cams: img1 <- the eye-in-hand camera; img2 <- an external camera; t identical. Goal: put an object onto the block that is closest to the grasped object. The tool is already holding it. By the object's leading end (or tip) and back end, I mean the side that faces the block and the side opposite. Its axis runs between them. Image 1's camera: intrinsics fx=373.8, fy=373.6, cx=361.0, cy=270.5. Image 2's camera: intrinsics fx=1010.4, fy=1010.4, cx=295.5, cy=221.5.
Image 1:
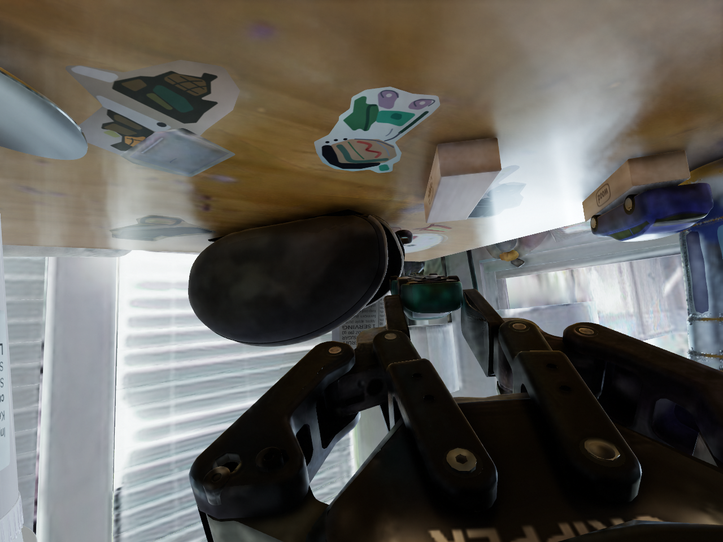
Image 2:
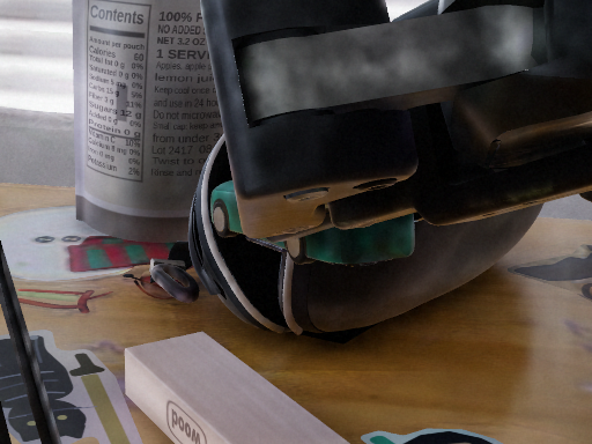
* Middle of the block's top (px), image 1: (456, 202)
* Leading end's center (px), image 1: (419, 275)
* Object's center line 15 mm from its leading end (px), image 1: (422, 305)
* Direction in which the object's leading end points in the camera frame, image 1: [-0.07, -1.00, -0.01]
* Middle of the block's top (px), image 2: (230, 393)
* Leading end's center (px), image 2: (304, 245)
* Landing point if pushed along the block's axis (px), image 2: (300, 372)
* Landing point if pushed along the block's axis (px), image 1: (413, 207)
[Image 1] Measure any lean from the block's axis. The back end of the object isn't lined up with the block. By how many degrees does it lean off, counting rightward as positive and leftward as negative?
-2°
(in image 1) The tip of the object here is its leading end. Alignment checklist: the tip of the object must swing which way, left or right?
left
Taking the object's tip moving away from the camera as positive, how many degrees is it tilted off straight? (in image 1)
-8°
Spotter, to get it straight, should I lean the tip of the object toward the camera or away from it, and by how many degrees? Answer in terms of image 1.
Away from the camera, 8°
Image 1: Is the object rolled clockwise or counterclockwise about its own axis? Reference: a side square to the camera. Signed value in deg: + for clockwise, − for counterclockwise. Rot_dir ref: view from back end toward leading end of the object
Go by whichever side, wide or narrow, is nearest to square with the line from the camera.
9
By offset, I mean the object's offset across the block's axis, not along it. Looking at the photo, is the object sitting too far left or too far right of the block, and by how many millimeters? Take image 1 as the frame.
Too far left, 21.4 mm
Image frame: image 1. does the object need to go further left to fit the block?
no
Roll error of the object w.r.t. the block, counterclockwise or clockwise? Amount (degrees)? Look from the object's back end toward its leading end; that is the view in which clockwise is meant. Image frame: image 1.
Clockwise, 5°
